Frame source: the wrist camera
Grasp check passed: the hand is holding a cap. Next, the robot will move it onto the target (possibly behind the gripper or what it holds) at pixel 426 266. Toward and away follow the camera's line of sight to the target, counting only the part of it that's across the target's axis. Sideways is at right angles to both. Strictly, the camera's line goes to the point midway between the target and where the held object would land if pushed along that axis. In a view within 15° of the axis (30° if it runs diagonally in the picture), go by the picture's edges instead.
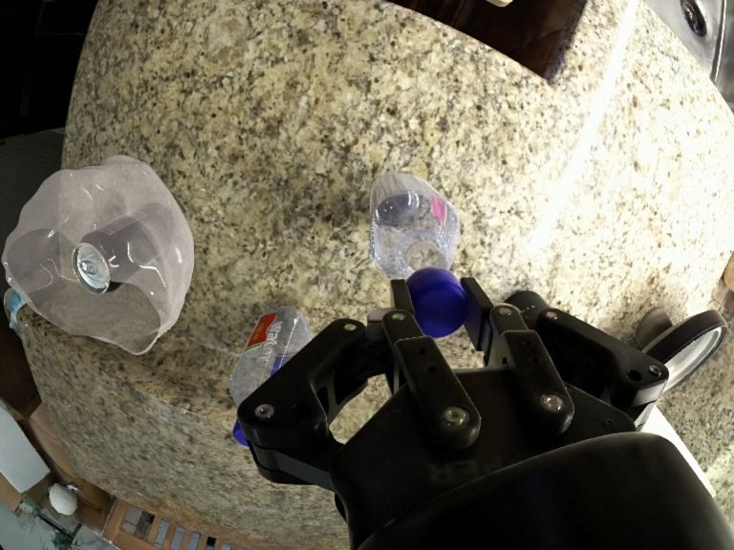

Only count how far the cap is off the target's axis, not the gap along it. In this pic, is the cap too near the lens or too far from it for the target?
Too far
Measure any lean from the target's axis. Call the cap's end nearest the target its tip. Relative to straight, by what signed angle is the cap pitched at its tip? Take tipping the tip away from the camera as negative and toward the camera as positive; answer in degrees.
-4°
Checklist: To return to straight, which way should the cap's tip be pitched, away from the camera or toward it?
The tip should be pitched 4° toward the camera.
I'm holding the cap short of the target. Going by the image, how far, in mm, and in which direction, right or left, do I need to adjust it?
3.3 mm, right
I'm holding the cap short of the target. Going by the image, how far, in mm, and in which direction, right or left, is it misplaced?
3.3 mm, left
